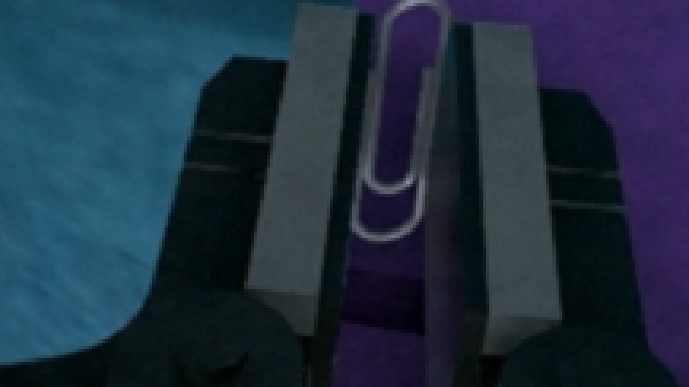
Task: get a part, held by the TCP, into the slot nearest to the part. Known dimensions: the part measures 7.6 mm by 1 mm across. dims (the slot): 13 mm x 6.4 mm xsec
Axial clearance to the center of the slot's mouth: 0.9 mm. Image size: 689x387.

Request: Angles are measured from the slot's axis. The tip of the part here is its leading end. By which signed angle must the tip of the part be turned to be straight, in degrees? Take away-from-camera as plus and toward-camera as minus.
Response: +11°
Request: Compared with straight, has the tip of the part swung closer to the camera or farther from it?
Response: closer
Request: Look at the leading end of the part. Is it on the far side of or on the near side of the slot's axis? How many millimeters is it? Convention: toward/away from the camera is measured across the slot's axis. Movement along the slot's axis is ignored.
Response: far side, 6.6 mm
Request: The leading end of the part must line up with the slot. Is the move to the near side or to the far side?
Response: near side
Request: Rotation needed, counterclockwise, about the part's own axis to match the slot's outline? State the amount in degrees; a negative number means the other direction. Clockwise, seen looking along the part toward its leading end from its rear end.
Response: -20
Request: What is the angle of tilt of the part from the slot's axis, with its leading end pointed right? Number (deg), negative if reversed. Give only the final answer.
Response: 0
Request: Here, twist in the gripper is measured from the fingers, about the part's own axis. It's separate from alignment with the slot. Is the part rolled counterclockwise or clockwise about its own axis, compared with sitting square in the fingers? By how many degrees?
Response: counterclockwise, 15 deg
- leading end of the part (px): [382, 240]
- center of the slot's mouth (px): [399, 303]
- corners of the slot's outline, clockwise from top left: [338, 264], [469, 288], [462, 342], [326, 318]
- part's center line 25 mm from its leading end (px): [410, 32]
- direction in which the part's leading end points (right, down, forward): [-0.09, 0.80, 0.59]
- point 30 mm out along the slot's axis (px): [430, 92]
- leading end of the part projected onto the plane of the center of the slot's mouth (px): [381, 245]
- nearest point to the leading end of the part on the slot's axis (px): [399, 297]
